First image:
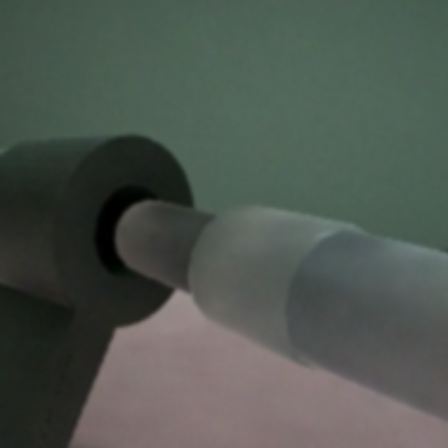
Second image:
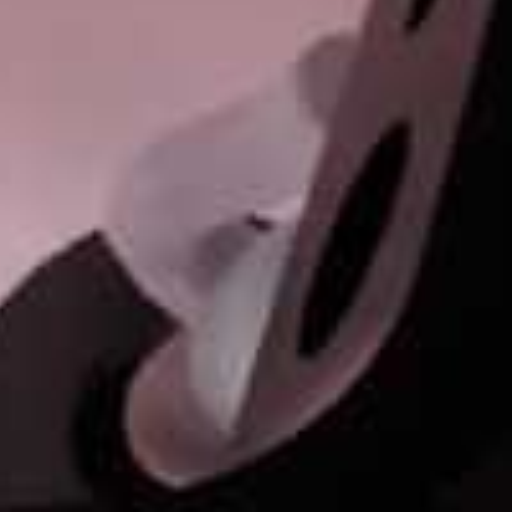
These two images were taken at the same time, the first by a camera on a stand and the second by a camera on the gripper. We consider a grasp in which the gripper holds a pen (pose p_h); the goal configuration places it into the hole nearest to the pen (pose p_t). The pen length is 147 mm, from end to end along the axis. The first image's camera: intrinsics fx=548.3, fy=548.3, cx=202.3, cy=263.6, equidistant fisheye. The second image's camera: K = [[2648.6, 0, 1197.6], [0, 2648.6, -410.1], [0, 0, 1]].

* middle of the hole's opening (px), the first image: (132, 232)
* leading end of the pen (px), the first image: (142, 234)
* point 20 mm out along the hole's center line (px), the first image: (238, 249)
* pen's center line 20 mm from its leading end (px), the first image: (232, 264)
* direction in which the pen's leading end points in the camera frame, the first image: [-0.62, -0.22, 0.75]
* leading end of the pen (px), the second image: (200, 415)
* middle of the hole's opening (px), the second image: (183, 420)
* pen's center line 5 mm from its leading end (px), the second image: (221, 400)
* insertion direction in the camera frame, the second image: [-0.36, 0.47, 0.80]
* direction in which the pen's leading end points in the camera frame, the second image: [-0.55, 0.43, 0.72]
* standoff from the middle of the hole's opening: 3.3 mm
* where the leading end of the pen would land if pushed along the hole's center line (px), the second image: (197, 426)
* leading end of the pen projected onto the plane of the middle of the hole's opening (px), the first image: (127, 232)

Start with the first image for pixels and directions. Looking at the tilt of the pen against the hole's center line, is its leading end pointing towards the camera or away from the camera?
away

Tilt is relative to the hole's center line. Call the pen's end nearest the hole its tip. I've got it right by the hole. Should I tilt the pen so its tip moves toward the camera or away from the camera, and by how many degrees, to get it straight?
Tip toward the camera, 10.9°

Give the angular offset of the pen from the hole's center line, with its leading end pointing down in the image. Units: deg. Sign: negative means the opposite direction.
-5.3

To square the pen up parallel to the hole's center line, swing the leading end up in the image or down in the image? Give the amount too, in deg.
5.3° down

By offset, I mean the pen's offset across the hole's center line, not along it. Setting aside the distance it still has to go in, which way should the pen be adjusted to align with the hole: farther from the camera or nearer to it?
Farther

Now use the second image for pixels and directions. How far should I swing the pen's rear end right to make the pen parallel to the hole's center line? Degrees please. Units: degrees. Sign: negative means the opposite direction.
-12.1
